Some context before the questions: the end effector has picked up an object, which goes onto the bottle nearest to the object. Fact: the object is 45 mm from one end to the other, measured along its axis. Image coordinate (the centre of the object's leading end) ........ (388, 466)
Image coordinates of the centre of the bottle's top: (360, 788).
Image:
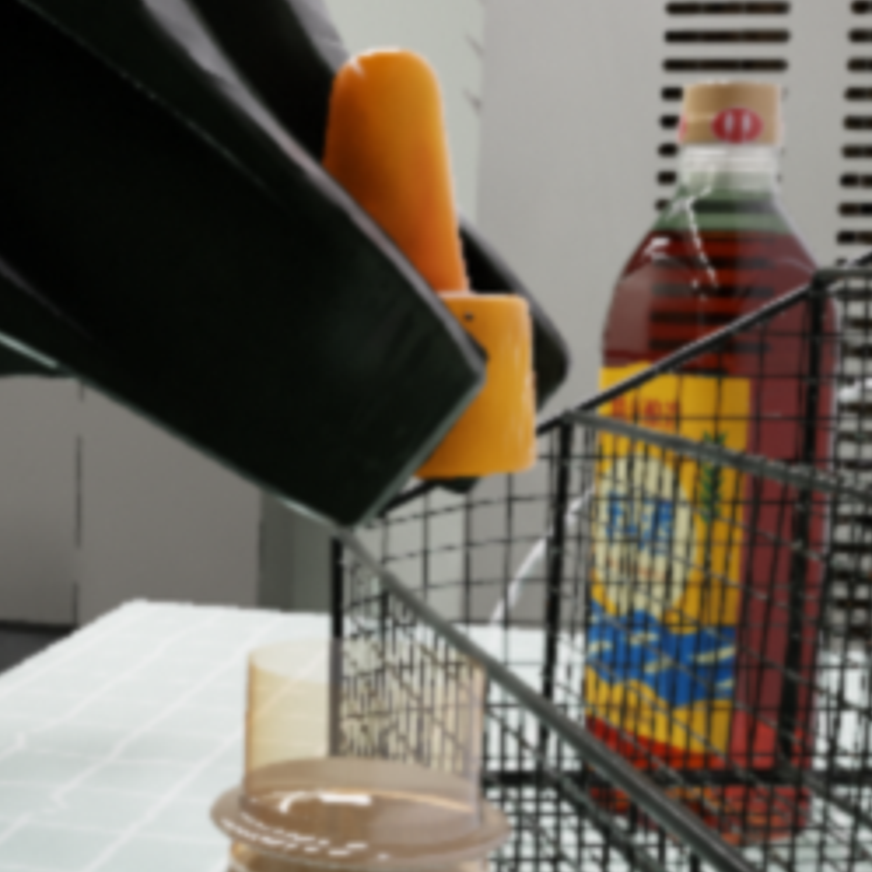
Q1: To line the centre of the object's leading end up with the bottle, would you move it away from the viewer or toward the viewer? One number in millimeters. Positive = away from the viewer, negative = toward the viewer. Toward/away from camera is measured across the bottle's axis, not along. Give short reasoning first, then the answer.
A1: Bottom at (388, 466), bottle at (360, 788)
Gap along the axis ≈ 34.2 mm
Pushed straight on, it lands at (376, 776)
Its miss has a component of 12.7 px away from the viewer
Scale that way ≈ 2.46 px/mm
Offset = 12.7 / 2.46 = 5.2 mm
So: -5.2
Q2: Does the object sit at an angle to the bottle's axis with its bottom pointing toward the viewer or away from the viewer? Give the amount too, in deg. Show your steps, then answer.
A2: If it were straight, the object would be seen about 84° from end-on
It's seen about 86° from end-on
Its back end leans 86 - 84 = 2° away from the viewer, so its bottom points toward the viewer
So: Toward, 2°
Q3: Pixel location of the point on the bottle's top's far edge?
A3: (362, 757)
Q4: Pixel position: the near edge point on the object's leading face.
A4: (388, 478)
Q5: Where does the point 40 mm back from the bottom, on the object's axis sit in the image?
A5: (386, 92)
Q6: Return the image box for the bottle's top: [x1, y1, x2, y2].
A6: [240, 756, 483, 823]
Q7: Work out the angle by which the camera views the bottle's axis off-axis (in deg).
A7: 75°
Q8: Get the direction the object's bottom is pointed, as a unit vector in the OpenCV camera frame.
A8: [0.01, 1.00, 0.06]
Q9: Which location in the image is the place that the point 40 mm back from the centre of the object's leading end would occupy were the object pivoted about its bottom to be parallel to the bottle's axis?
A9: (402, 91)
